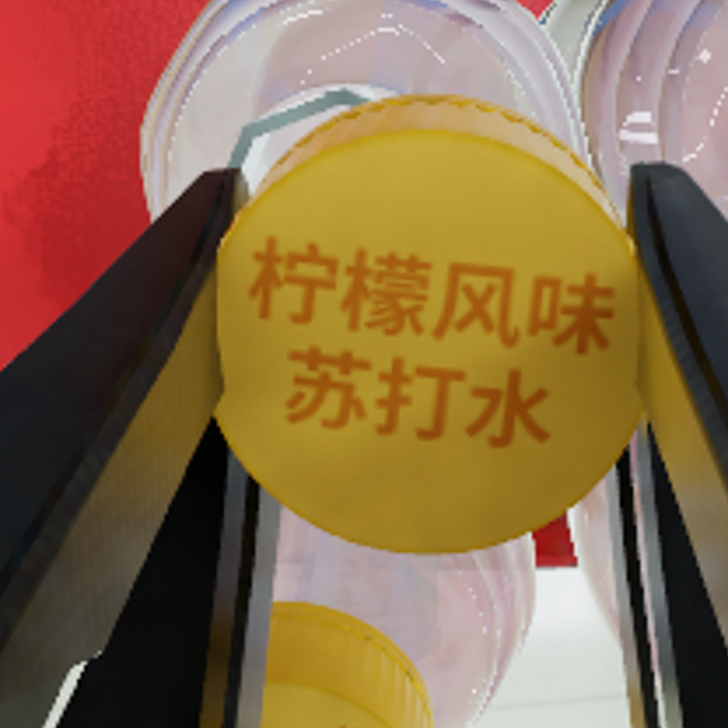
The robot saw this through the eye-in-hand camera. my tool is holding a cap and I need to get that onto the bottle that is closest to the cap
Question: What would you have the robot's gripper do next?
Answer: Tilt the cap's tail end 2.4° up in the image, pivoting on its leading end. Move the cap 8 mm left and 2 mm up in the image. Then slide it straight on.
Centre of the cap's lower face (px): [431, 289]
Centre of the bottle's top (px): [343, 226]
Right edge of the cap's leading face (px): [632, 287]
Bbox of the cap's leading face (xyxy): [231, 93, 631, 473]
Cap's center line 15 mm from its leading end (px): [427, 339]
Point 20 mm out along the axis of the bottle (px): [329, 261]

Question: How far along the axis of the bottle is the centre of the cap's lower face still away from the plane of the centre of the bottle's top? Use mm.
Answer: Hard to tell when looking along the axis: roughly 12 to 26 mm. A side view would settle it.
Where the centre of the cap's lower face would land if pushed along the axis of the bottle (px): [428, 250]
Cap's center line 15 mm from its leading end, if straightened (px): [434, 330]
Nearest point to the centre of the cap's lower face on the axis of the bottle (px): [330, 261]
